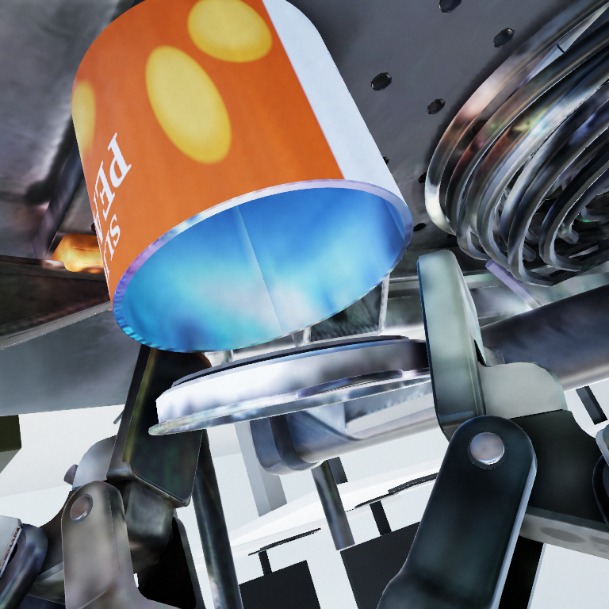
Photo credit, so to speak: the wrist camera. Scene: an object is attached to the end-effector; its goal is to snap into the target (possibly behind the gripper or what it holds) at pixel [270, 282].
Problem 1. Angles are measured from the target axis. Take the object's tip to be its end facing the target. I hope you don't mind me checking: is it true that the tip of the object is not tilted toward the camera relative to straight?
No
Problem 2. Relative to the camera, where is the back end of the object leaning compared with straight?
Away from the camera
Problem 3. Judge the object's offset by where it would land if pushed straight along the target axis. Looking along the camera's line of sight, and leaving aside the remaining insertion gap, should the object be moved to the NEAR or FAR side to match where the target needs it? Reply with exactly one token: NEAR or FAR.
NEAR
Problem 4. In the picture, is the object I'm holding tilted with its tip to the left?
No
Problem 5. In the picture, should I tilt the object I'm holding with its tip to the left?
Yes
